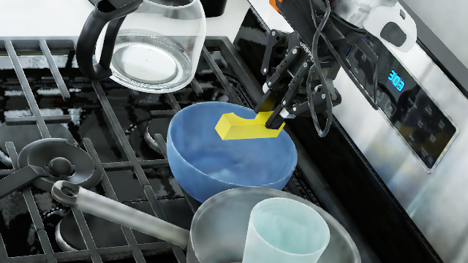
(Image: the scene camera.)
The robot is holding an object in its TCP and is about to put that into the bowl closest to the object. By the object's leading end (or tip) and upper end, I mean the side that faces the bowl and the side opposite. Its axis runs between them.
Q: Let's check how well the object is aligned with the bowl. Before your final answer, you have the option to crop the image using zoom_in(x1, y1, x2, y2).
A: zoom_in(130, 3, 390, 263)
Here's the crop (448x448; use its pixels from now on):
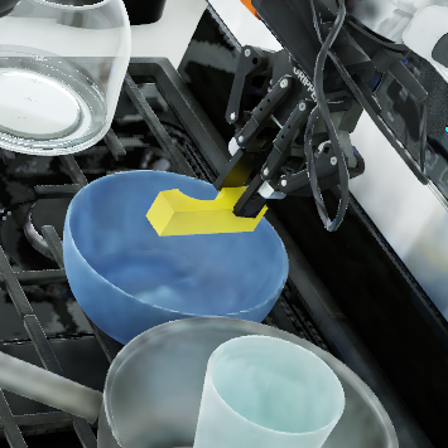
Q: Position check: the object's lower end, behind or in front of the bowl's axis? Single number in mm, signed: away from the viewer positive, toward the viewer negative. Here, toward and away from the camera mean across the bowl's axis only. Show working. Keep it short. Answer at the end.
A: Leading end at (199, 222), bowl at (178, 240)
Gap along the axis ≈ 14.5 mm
Pushed straight in, it lands at (194, 237)
Its miss has a component of 6.9 px away from the viewer
Scale that way ≈ 0.79 px/mm
Offset = 6.9 / 0.79 = 8.7 mm
=> 8.7
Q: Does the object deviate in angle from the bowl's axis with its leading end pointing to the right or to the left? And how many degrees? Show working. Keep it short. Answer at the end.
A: Leading end at (199, 222)
20 mm back along its center line: (211, 203)
If it were straight, that would be at (206, 201)
The difference has a component of 5.1 px to the right
At about 1.38 px/mm, that's 5.1 / 1.38 = 3.7 mm
Its upper end leans asin(3.7 / 20) = 11° that way, so its leading end points to the left
=> left, 11°
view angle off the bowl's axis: 54°
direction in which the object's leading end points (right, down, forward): [-0.43, 0.72, 0.55]
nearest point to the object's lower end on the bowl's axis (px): (183, 224)
